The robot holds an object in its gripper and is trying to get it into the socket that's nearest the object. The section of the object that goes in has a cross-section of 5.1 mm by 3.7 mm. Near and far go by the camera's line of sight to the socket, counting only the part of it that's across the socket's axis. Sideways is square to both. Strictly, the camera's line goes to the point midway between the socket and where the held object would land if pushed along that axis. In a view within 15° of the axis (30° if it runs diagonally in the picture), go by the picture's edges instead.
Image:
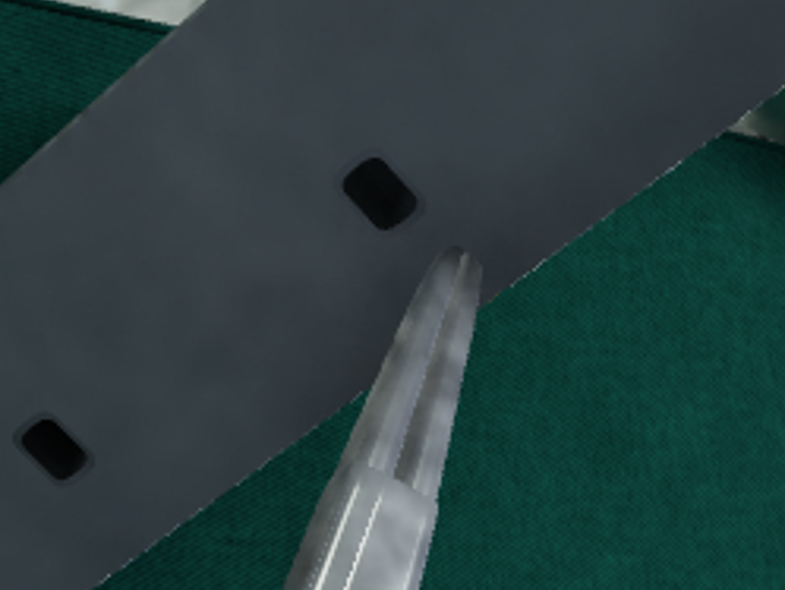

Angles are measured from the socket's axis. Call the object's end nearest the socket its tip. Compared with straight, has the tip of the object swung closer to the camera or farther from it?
closer
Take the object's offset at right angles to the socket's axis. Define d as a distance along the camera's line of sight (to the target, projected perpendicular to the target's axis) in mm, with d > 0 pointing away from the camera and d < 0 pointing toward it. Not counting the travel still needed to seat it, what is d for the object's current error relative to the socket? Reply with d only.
-5.9
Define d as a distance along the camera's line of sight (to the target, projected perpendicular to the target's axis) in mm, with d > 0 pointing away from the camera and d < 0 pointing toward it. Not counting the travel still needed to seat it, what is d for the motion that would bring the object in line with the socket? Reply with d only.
5.9
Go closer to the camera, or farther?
Farther.
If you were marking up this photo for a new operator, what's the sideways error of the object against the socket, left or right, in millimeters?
Right, 7.3 mm
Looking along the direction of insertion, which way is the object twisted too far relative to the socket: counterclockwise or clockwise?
counterclockwise
